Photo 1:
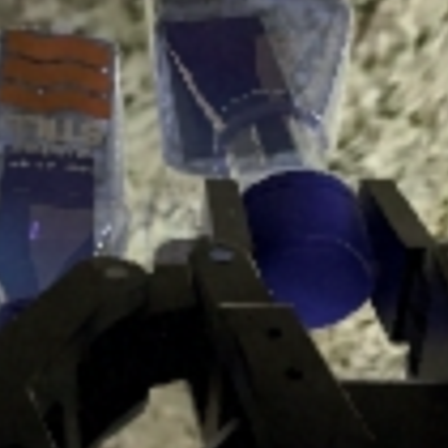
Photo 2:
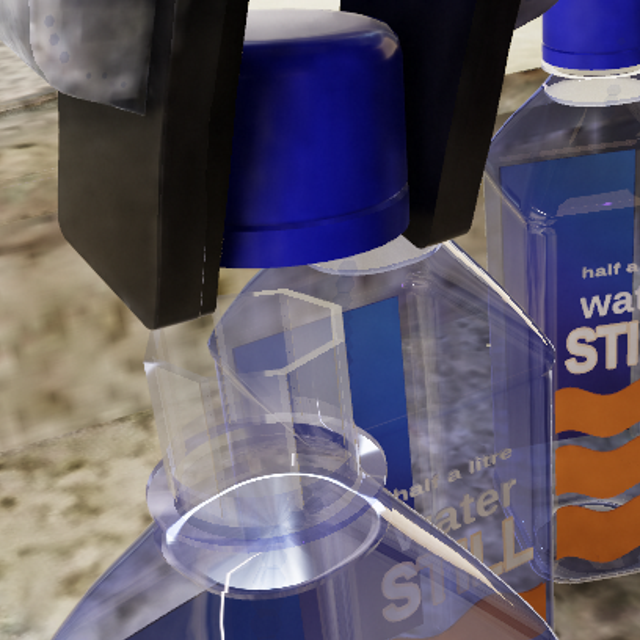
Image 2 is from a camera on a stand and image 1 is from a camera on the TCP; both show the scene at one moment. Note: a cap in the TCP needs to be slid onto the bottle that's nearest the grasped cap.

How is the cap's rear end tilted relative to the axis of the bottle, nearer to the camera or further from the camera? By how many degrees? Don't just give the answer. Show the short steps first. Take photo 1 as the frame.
Leading end at [293, 221]
20 mm back along its center line: [305, 284]
If it were straight, that would be at [312, 281]
The difference has a component of 0.0 px nearer to the camera
At about 3.05 px/mm, that's 0.0 / 3.05 = 0.0 mm
Its rear end leans asin(0.0 / 20) = 0° that way
Answer: 0 deg

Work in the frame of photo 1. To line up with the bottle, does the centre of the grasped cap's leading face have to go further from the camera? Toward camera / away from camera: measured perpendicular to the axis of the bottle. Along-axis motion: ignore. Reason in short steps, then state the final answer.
Photo 1: leading end at [293, 221], bottle at [285, 199]
Photo 2: leading end at [273, 223], bottle at [245, 332]
Let g be the gap along the axis, d the offset away from photo 1's camera, and s the offset to the right in photo 1
s ≈ 0.3 mm
In photo 1 it looks 5.4 mm out along the axis: 0.67 g + 0.74 d = 5.4
In photo 2 it looks 5.0 mm across the axis (right is positive): -0.77 d - 0.64 s = 5.0
Solving: g = 15.5 mm, d = -6.7 mm
Answer: Yes

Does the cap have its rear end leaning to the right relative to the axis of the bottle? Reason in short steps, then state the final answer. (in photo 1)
Leading end at [293, 221]
20 mm back along its center line: [305, 284]
If it were straight, that would be at [312, 281]
The difference has a component of 8.1 px to the left
At about 4.65 px/mm, that's 8.1 / 4.65 = 1.7 mm
Its rear end leans asin(1.7 / 20) = 5° that way, so its leading end points to the right
Answer: No
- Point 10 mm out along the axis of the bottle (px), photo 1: [293, 225]
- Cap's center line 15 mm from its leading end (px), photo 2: [263, 93]
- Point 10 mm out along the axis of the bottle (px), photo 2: [234, 258]
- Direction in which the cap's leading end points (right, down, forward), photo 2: [0.02, 0.91, 0.41]
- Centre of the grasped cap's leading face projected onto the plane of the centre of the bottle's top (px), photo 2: [289, 342]
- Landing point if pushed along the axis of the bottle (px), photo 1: [281, 180]

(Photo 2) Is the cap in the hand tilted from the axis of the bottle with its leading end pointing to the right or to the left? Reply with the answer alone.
Left

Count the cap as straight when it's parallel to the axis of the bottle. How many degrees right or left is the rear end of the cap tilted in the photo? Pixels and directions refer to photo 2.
3° right.
